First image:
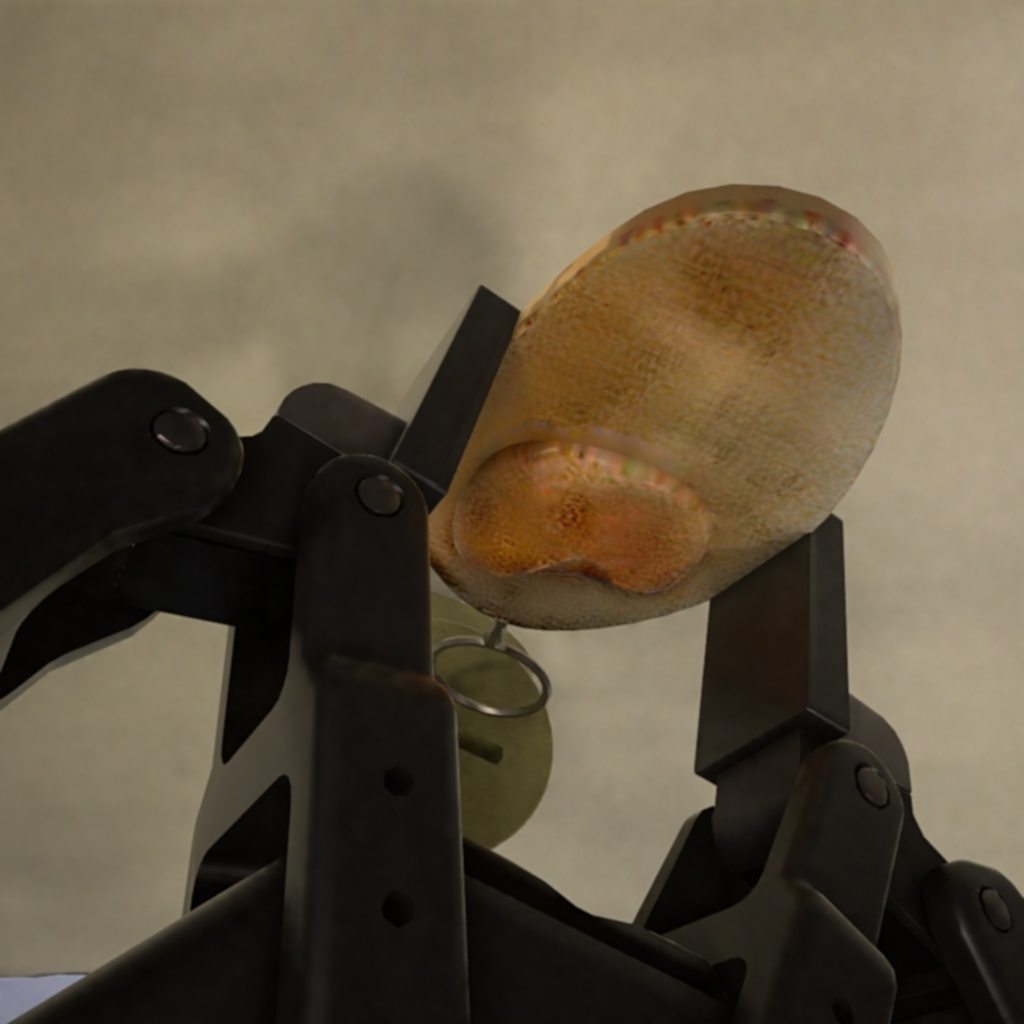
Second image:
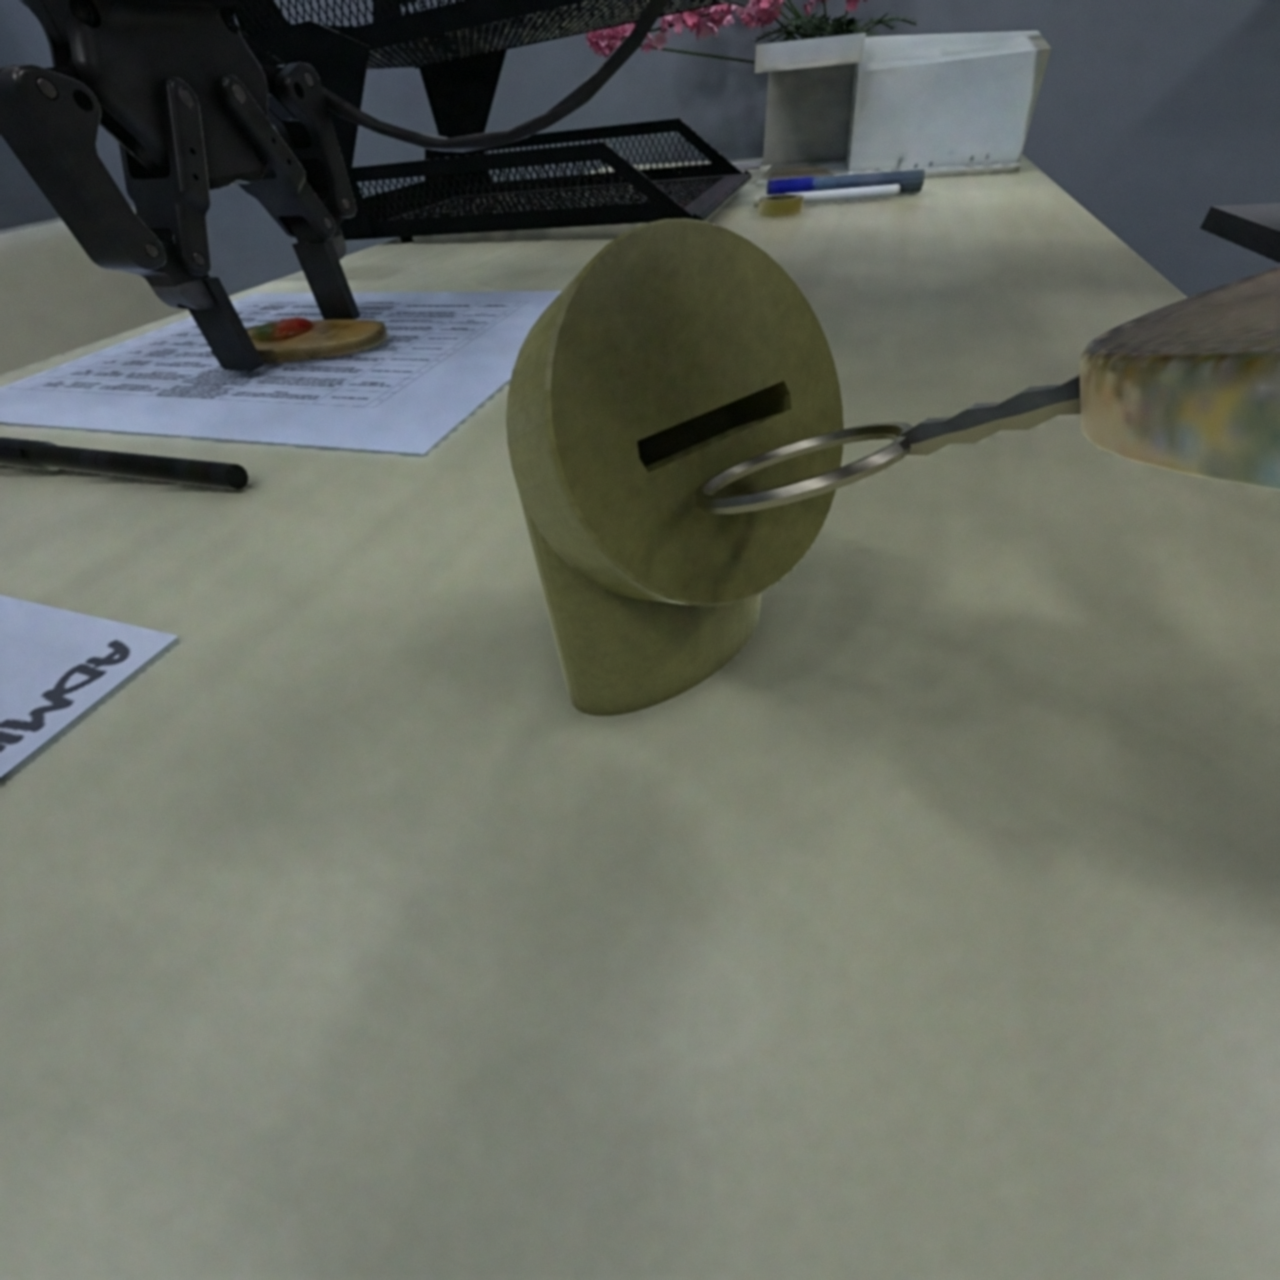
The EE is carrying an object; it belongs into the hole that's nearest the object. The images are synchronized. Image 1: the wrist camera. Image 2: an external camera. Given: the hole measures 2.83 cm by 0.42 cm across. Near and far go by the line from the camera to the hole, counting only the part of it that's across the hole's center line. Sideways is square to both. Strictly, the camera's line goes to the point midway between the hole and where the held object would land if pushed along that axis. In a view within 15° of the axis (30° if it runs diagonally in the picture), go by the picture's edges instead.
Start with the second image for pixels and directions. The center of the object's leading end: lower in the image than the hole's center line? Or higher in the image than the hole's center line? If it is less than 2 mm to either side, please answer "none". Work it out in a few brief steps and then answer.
Leading end at (729, 473), hole at (720, 423)
Gap along the axis ≈ 1.6 mm
Pushed straight in, it lands at (722, 474)
Its miss has a component of 49.9 px toward the bottom of the picture
Scale that way ≈ 7.48 px/mm
Offset = 49.9 / 7.48 = 6.7 mm
Answer: lower
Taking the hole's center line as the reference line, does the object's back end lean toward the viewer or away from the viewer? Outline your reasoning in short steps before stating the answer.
Leading end at (729, 473)
30 mm back along its center line: (932, 452)
If it were straight, that would be at (936, 429)
The difference has a component of 5.9 px toward the viewer
At about 6.89 px/mm, that's 5.9 / 6.89 = 0.9 mm
Its back end leans asin(0.9 / 30) = 2° that way, so its leading end points away from the viewer
Answer: toward
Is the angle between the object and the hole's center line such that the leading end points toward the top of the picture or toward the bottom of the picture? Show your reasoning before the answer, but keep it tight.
Leading end at (729, 473)
30 mm back along its center line: (932, 452)
If it were straight, that would be at (936, 429)
The difference has a component of 21.4 px toward the bottom of the picture
At about 11.16 px/mm, that's 21.4 / 11.16 = 1.9 mm
Its back end leans asin(1.9 / 30) = 4° that way, so its leading end points toward the top of the picture
Answer: up
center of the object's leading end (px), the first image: (463, 703)
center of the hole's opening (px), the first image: (441, 729)
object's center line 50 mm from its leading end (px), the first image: (575, 588)
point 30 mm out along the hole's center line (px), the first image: (493, 673)
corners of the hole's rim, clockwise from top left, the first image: (382, 691), (505, 748), (499, 766), (375, 709)
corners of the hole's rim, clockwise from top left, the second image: (633, 442), (786, 379), (794, 408), (645, 474)
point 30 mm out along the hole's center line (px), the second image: (921, 355)
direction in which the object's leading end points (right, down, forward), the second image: [-0.49, -0.19, 0.85]
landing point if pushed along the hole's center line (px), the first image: (460, 706)
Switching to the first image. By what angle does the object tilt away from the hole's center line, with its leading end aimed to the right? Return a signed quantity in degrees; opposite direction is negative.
-3
